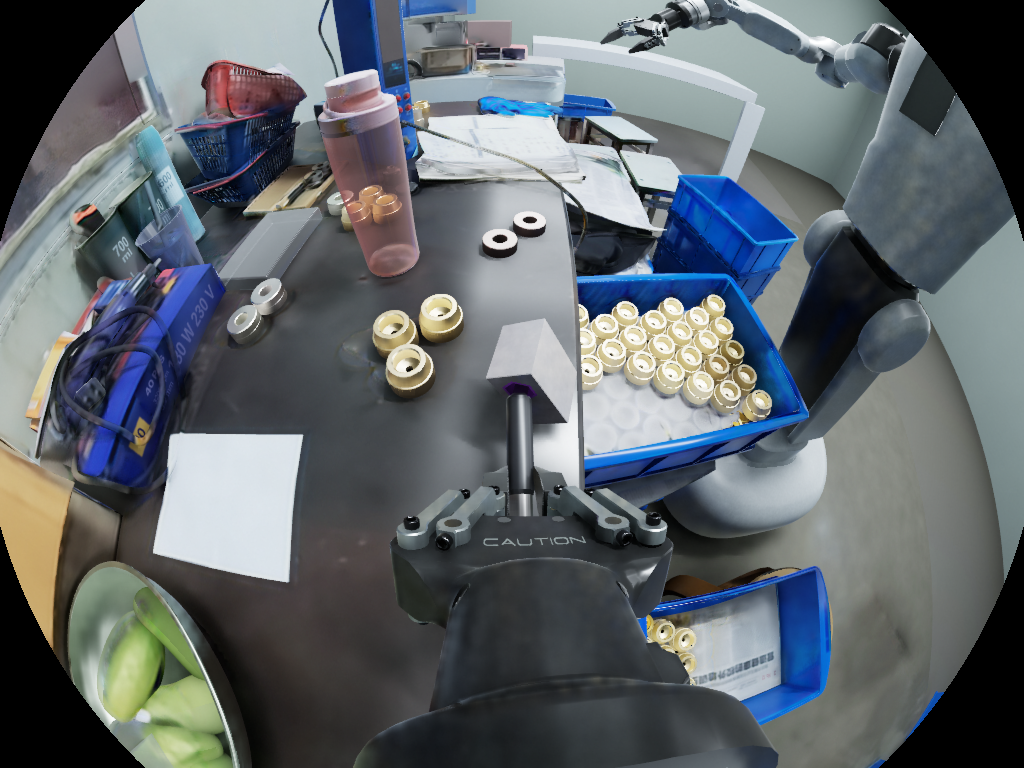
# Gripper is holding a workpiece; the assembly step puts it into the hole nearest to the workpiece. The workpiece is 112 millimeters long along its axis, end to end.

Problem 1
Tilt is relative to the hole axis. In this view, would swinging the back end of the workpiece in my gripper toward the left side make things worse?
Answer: No

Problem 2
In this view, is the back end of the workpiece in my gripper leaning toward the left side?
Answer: No

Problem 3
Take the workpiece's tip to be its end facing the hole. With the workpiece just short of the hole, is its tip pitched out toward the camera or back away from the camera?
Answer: Out toward the camera

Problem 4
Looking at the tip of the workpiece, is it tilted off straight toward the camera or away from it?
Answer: Toward
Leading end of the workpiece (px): [518, 396]
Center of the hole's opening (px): [519, 391]
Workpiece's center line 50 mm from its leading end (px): [520, 470]
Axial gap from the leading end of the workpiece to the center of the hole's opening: 2.7 mm
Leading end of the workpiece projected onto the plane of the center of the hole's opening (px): [519, 393]
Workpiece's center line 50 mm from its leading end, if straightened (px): [500, 466]
